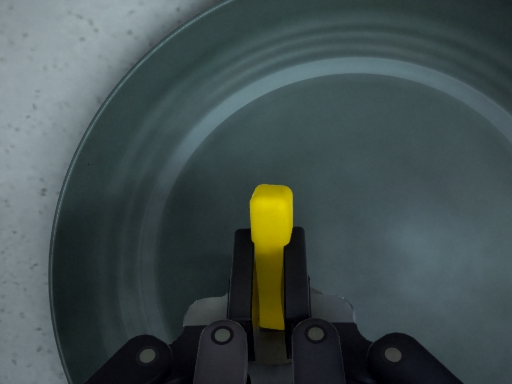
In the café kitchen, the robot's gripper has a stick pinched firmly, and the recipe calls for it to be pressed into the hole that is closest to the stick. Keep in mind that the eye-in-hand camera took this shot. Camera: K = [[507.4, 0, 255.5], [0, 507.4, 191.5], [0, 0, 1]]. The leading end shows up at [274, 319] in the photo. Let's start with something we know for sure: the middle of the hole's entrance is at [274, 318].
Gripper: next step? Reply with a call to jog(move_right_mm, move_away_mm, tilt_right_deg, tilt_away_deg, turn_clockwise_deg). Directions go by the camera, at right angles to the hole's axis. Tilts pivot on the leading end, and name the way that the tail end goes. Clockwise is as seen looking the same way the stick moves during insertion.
jog(-0.1, 3.7, -3, 5, -9)

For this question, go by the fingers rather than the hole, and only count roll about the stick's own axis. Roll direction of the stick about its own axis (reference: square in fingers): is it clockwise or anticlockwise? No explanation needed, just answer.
clockwise

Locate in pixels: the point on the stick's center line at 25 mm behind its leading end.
[273, 264]

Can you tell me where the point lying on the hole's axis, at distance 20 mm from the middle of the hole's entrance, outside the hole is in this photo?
[269, 272]

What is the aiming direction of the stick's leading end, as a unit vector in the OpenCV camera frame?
[0.04, 0.86, 0.50]

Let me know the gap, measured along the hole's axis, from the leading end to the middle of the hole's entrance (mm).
2.4

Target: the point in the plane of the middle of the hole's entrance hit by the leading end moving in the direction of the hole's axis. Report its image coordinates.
[275, 325]

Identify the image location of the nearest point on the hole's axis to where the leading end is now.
[274, 313]

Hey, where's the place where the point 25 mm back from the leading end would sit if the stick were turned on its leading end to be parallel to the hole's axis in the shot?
[268, 260]

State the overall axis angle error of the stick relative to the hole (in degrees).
6
